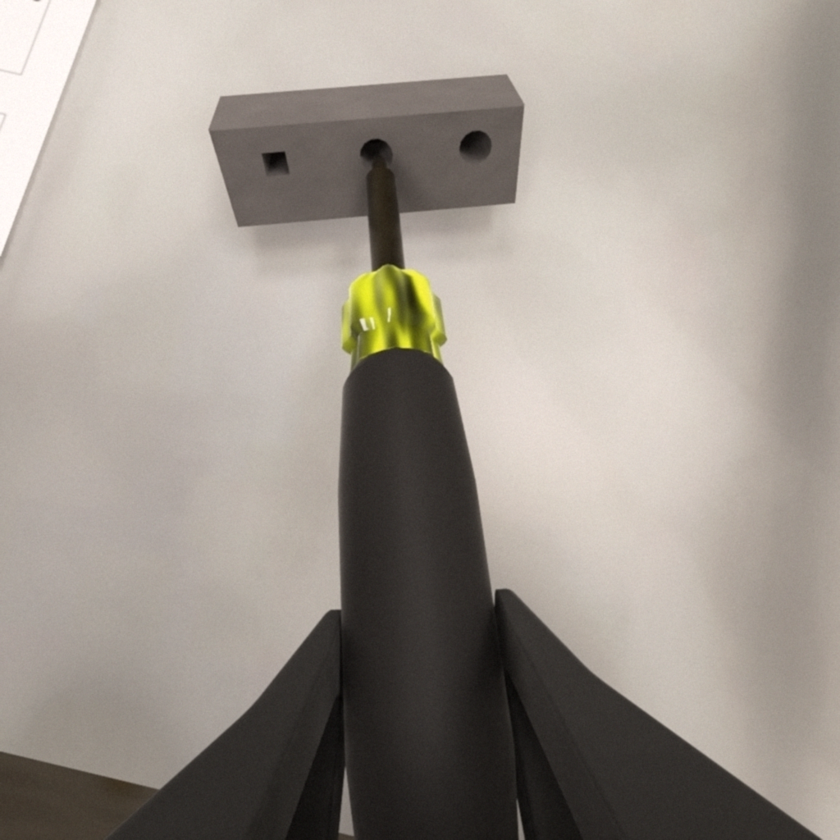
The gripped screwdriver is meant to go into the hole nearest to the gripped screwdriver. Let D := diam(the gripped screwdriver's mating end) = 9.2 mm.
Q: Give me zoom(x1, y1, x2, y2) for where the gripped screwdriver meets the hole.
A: zoom(290, 80, 420, 210)
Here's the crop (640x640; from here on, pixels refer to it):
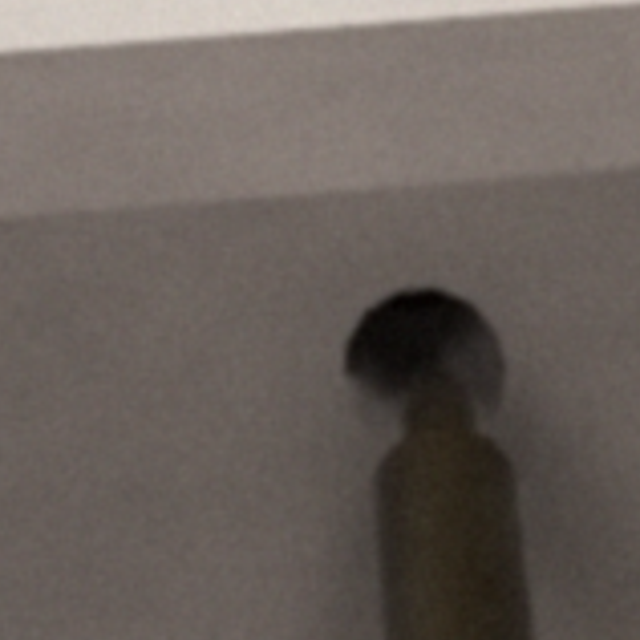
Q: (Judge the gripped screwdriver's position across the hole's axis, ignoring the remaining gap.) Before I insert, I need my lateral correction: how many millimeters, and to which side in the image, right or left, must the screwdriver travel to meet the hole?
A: 0.8 mm, left
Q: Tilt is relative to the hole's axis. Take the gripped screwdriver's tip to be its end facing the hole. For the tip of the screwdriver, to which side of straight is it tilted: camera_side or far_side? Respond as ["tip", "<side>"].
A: ["tip", "camera_side"]
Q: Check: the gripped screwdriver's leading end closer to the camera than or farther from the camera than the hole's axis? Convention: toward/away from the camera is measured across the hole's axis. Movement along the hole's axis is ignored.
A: Closer
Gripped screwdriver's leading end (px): [433, 345]
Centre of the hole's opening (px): [424, 372]
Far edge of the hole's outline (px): [434, 453]
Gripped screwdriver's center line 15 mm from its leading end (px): [445, 493]
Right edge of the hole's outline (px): [506, 363]
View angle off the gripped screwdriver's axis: 33°
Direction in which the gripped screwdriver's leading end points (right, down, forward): [-0.09, -0.85, 0.52]
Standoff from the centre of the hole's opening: 1.3 mm
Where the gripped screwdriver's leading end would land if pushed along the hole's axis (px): [432, 336]
